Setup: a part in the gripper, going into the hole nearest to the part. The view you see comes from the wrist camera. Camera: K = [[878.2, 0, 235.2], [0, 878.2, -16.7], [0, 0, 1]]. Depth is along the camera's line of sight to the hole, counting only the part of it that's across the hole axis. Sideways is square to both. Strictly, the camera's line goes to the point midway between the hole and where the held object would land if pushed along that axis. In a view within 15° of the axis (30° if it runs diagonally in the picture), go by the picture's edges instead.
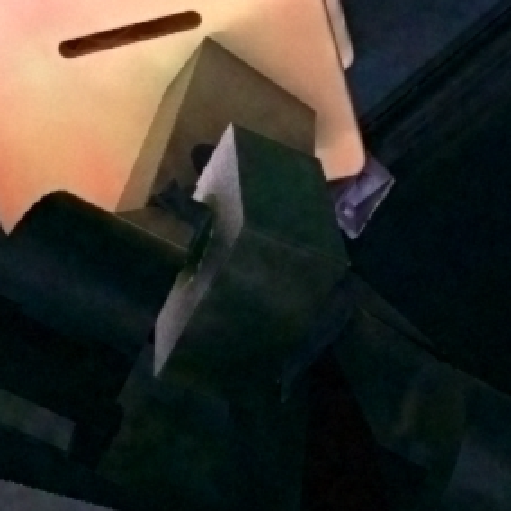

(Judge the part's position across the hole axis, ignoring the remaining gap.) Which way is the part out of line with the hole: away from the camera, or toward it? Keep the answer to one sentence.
It is out of line toward the camera.

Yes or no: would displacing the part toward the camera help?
No

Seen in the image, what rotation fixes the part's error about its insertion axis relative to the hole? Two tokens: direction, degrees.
clockwise 9

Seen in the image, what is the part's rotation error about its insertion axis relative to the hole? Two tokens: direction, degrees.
anticlockwise 9

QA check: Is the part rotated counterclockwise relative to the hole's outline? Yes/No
Yes

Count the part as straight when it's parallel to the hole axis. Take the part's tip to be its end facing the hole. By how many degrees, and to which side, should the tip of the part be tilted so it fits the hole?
9° to the left

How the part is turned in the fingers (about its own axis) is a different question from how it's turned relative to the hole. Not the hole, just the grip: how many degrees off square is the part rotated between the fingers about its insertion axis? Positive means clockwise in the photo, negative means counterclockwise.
-10°

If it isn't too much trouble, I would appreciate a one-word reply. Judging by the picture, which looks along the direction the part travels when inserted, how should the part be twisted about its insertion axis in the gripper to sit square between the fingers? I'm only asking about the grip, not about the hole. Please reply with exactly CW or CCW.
CW
